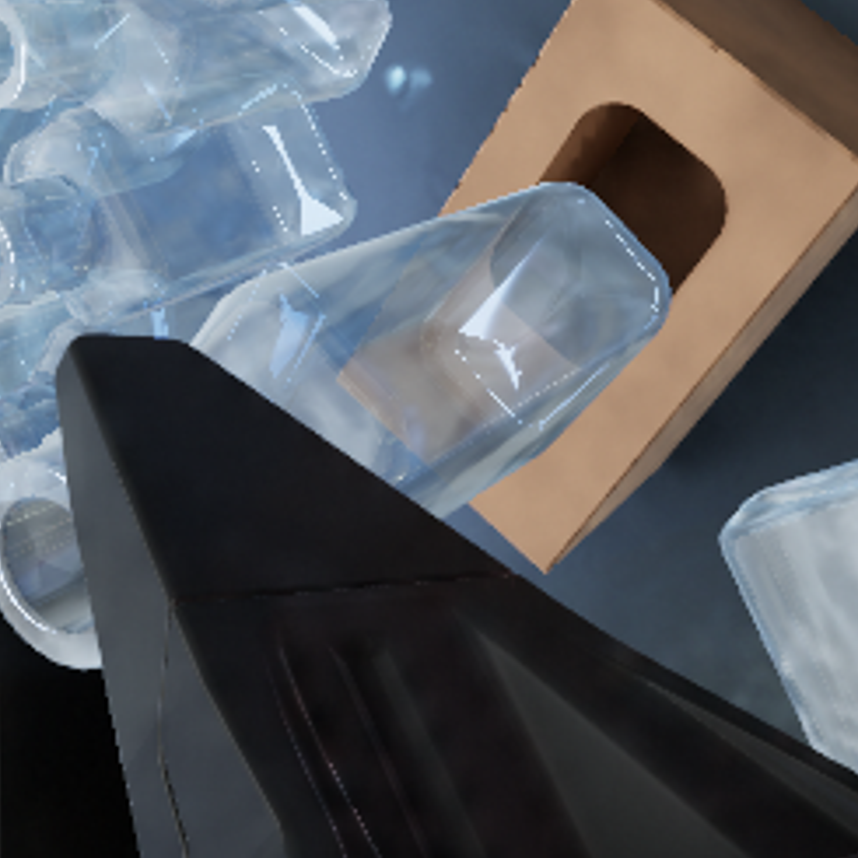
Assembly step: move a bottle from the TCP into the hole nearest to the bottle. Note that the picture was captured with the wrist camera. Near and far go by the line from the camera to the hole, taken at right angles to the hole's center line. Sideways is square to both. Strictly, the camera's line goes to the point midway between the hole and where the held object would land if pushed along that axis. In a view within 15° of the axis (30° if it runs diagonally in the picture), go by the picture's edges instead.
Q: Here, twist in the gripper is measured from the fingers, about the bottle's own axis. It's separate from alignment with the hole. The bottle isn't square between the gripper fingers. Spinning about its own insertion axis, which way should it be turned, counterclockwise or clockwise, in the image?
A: counterclockwise
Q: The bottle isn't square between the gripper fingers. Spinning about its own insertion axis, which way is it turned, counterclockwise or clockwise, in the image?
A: clockwise
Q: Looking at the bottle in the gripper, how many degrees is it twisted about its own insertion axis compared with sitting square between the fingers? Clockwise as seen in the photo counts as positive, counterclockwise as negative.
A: 4.4°
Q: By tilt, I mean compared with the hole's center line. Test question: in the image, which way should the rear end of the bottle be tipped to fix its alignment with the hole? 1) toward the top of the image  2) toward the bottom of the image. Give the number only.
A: 2
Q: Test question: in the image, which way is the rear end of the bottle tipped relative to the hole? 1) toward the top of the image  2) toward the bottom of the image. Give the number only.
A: 1
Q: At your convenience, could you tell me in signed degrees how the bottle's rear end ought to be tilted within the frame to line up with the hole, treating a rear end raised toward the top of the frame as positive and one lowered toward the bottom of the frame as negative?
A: -2.4°
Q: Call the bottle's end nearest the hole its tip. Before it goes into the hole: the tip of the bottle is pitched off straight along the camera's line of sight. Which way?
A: Toward the lens
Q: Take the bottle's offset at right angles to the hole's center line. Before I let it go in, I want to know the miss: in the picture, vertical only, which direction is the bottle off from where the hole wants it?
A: Down
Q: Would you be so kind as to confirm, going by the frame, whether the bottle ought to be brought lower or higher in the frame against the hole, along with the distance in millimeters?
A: Higher, 5 mm
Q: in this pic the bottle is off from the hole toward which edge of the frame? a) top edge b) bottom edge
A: b
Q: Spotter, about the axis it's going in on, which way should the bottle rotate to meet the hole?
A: Counterclockwise
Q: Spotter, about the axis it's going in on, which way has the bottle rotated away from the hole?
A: Clockwise
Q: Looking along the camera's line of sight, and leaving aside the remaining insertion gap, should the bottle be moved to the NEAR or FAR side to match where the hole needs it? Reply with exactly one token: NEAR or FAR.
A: FAR
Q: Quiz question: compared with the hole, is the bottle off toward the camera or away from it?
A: Toward it
